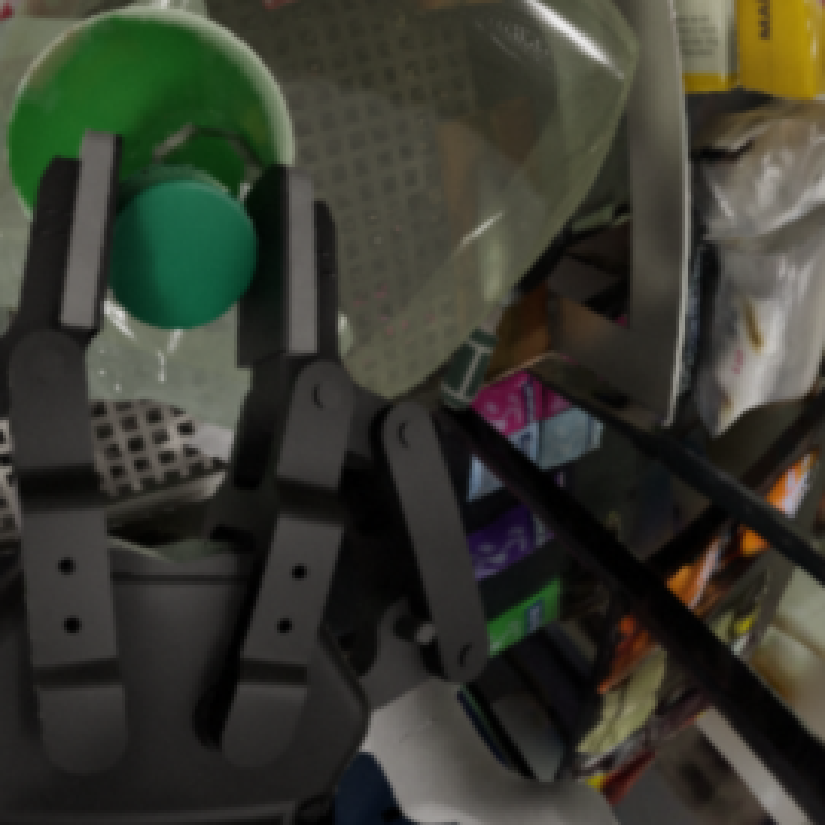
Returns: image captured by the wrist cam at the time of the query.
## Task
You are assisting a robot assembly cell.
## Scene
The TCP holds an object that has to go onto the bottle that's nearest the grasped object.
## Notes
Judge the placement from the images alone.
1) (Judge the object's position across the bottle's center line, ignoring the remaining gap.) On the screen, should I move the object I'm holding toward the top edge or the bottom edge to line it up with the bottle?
top

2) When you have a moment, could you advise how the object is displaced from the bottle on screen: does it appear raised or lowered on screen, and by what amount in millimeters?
Lowered, 10.0 mm

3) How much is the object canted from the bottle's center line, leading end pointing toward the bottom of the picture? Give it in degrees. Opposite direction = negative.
-2

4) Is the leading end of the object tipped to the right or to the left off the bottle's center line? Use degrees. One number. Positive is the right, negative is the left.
+1
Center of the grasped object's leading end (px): [168, 236]
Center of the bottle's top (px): [212, 185]
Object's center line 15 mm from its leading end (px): [181, 256]
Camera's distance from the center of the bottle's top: 14.3 cm
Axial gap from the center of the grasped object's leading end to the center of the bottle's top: 0.49 cm
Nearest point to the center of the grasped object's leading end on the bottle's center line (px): [218, 189]
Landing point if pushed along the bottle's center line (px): [164, 231]
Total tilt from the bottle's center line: 2°
